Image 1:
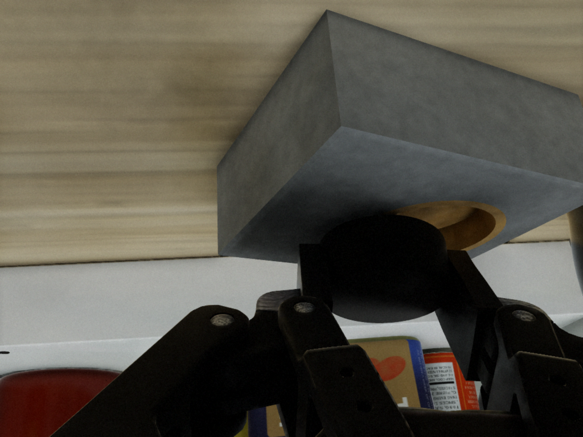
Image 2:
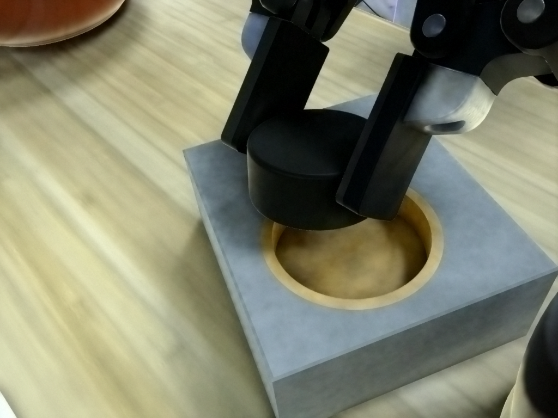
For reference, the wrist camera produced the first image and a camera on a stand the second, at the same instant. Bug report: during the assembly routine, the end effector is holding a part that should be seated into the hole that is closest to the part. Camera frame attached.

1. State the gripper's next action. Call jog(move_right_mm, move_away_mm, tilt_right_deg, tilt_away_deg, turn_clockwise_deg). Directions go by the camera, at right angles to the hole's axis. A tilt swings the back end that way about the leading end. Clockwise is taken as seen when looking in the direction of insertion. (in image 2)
jog(9.5, -12.2, -2, -10, 0)
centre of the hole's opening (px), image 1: (423, 235)
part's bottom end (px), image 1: (380, 249)
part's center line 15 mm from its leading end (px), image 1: (384, 293)
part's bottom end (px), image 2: (316, 189)
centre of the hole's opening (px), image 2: (350, 232)
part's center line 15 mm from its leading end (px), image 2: (317, 143)
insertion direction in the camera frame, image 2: [0.08, 0.68, 0.73]
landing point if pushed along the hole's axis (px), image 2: (317, 201)
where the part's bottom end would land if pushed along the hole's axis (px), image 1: (378, 234)

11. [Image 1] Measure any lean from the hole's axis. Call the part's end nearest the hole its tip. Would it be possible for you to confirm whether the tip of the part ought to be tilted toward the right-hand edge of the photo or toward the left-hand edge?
It ought to be tilted toward the left-hand edge.

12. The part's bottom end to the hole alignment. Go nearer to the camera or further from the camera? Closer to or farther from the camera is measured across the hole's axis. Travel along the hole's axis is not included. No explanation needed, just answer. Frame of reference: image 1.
further

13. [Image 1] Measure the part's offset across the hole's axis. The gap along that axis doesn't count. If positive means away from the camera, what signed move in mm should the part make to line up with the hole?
+7 mm
